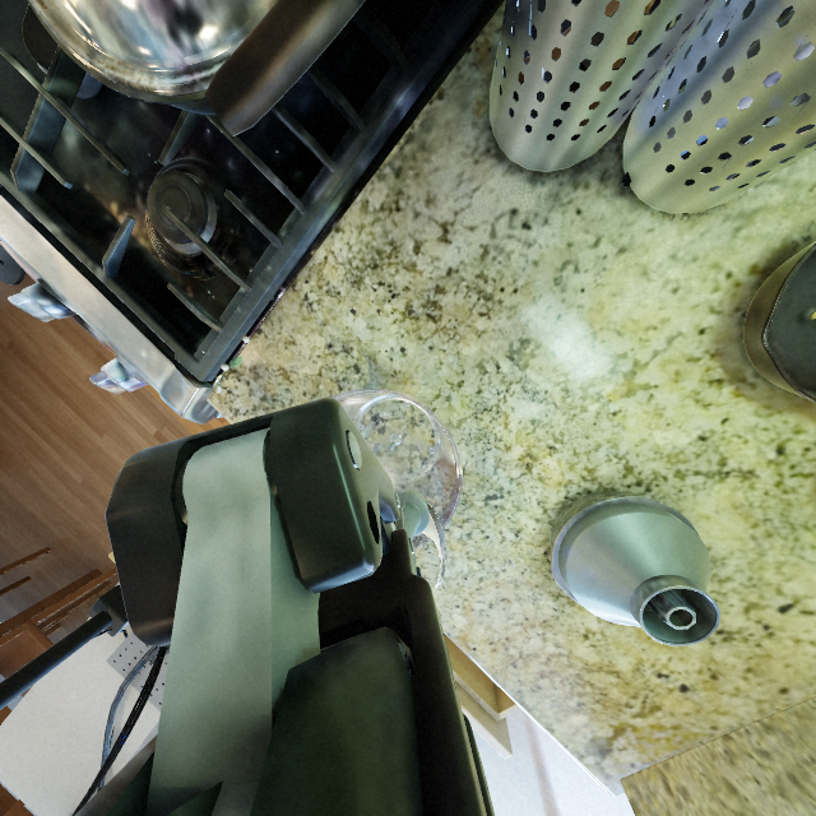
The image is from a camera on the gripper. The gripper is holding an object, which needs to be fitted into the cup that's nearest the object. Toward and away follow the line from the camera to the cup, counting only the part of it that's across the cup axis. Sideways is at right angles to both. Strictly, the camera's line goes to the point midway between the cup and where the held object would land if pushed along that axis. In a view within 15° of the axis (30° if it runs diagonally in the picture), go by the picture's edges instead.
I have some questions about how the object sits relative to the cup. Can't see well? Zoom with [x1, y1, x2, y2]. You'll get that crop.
[230, 280, 660, 710]
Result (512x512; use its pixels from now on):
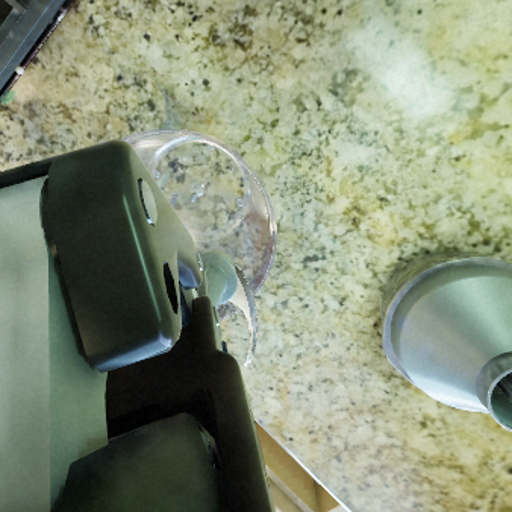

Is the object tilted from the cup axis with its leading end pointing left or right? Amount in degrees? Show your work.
Leading end at [215, 271]
10 mm back along its center line: [211, 279]
If it were straight, that would be at [213, 281]
The difference has a component of 2.1 px left
At about 1.84 px/mm, that's 2.1 / 1.84 = 1.1 mm
Its back end leans asin(1.1 / 10) = 6° that way, so its leading end points right
Answer: Right, 6 degrees

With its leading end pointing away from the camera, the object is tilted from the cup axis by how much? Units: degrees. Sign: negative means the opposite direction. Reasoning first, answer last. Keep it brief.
If it were straight, the object would be seen about 32° from end-on
It's seen about 27° from end-on
Its back end leans 32 - 27 = 5° towards the camera, so its leading end points away from the camera
Answer: 5
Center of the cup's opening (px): [170, 233]
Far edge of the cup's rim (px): [138, 314]
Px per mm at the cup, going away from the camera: 1.4
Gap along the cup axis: 17.0 mm
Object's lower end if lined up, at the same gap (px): [162, 245]
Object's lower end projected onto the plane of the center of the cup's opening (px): [218, 256]
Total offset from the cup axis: 34.3 mm
